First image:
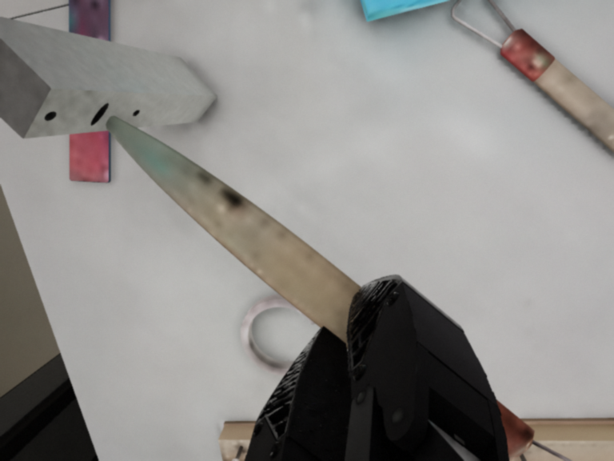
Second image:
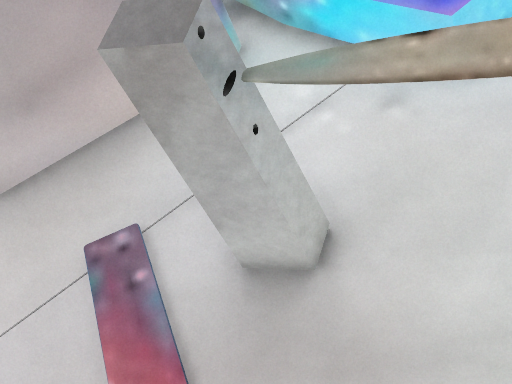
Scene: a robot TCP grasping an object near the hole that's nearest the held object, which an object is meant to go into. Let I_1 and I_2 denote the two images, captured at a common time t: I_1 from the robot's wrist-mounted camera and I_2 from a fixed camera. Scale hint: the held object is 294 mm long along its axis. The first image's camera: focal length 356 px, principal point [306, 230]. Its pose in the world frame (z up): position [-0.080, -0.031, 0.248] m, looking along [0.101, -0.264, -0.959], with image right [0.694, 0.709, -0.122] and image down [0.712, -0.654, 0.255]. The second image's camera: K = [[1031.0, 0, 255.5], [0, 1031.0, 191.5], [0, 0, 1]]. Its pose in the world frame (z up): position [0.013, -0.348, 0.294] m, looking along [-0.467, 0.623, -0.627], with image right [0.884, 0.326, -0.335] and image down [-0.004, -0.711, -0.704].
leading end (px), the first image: [108, 120]
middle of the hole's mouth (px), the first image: [99, 114]
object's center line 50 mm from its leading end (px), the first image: [202, 196]
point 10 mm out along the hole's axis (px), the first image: [117, 131]
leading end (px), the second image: [242, 75]
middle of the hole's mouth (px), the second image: [229, 83]
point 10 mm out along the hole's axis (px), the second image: [255, 81]
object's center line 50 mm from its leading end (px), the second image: [384, 60]
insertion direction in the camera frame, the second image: [-0.88, 0.00, 0.47]
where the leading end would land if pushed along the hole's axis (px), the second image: [229, 76]
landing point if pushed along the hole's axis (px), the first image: [98, 111]
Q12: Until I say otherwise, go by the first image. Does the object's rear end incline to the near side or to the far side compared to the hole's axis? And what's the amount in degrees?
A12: near side, 1°
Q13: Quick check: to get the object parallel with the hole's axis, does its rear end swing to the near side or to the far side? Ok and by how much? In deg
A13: far side, 1°
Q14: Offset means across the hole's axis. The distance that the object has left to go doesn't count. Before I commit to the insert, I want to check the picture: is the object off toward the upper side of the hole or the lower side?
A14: It's off toward the upper side in the picture.
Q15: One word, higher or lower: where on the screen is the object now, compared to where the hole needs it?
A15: higher
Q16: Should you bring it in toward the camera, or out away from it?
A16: Out away from it
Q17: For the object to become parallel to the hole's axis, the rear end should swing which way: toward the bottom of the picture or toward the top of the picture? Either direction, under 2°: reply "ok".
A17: down
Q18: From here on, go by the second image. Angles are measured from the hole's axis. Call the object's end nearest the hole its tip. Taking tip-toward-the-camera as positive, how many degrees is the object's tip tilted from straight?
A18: 6 degrees
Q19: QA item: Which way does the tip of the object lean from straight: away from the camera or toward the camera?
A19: The tip leans 6° toward the camera.
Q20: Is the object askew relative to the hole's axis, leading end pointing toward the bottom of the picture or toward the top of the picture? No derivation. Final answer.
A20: down
